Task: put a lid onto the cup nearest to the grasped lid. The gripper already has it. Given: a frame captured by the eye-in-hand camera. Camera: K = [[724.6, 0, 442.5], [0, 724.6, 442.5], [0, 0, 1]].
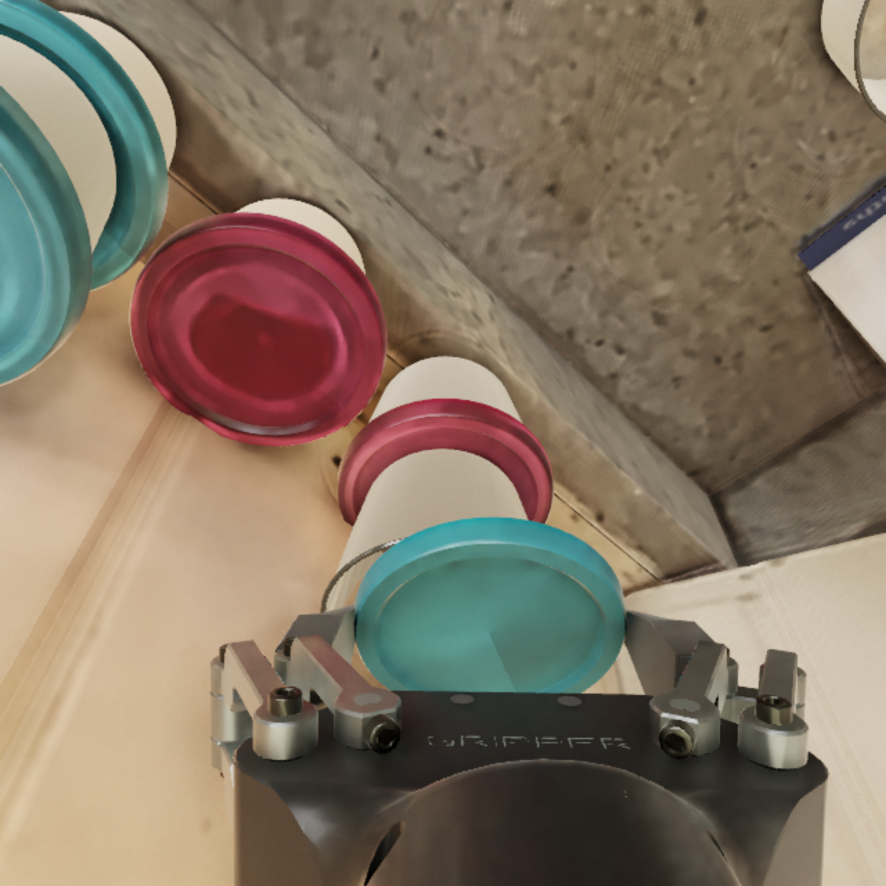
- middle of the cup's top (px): (441, 624)
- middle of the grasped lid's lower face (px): (488, 616)
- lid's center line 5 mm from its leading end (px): (489, 629)
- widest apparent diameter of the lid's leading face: 269 px
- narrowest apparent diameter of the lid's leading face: 179 px
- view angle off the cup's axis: 51 deg
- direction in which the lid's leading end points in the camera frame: [0.01, -0.59, 0.81]
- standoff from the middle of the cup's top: 3.4 mm
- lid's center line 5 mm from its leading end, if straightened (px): (489, 629)
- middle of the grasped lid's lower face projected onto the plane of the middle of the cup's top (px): (487, 607)
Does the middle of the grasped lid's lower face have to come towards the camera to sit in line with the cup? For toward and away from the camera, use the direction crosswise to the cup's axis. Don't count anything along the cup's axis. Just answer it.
no
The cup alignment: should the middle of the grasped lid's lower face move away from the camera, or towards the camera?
away
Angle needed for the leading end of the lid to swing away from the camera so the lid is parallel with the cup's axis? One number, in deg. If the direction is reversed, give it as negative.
-1
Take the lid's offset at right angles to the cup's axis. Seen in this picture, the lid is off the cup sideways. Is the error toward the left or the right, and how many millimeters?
Toward the right, 14.5 mm
